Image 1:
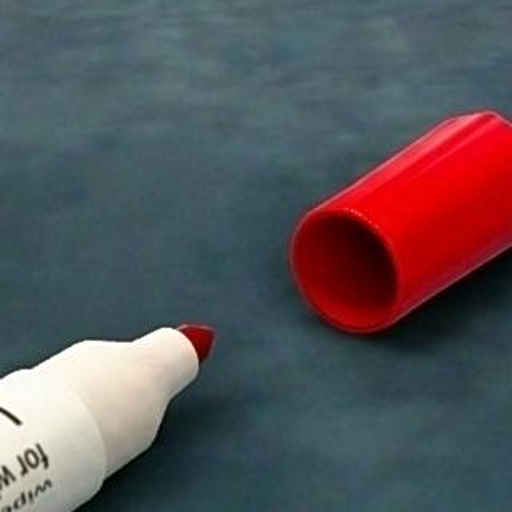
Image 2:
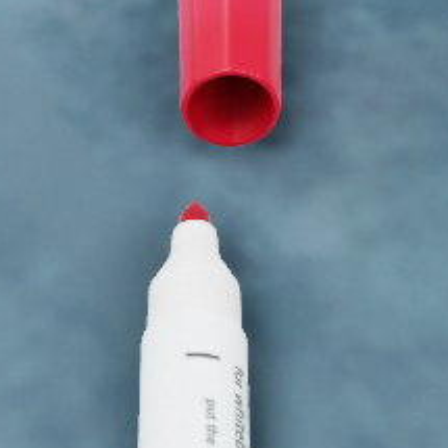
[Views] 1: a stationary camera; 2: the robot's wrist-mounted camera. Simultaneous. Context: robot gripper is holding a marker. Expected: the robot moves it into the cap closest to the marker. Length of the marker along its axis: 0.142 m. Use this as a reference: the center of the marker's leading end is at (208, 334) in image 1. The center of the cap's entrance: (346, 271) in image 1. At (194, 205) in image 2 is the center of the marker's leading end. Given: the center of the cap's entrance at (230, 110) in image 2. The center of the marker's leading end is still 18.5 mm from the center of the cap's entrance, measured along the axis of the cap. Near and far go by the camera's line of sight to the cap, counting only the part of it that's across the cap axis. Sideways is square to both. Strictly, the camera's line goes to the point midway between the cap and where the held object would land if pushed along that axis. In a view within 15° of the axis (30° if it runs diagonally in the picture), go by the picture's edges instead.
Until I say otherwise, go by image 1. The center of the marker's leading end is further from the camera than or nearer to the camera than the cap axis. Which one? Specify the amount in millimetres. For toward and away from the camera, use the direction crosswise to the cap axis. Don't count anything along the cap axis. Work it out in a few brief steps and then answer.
Image 1: leading end at (208, 334), cap at (346, 271)
Image 2: leading end at (194, 205), cap at (230, 110)
Let g be the gap along the axis, d the offset away from image 1's camera, and s the offset downward in image 1
s ≈ -2.5 mm
In image 1 it looks 16.0 mm out along the axis: 0.66 g + 0.75 d + 0.01 s = 16.0
In image 2 it looks -5.3 mm across the axis (right is positive): -0.75 d + 0.66 s = -5.3
Solving: g = 18.7 mm, d = 4.9 mm
Answer: further, 4.9 mm
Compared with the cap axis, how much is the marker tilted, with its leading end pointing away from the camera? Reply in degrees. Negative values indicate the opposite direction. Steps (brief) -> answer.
If it were straight, the marker would be seen about 46° from end-on
It's seen about 45° from end-on
Its tail end leans 46 - 45 = 1° nearer to the camera, so its leading end points further from the camera
Answer: 1
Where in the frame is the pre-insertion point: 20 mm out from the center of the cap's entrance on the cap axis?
(240, 341)
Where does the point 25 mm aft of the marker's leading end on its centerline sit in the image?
(57, 431)
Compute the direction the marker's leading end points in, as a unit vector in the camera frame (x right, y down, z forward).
[0.60, -0.36, 0.71]
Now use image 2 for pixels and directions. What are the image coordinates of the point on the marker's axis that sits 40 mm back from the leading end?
(194, 425)
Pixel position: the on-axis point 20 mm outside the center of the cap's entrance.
(231, 205)
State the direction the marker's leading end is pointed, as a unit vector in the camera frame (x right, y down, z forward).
[0.01, -0.84, 0.55]
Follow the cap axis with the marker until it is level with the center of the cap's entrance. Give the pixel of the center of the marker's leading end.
(195, 117)
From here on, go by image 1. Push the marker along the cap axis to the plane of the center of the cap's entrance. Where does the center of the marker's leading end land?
(306, 270)
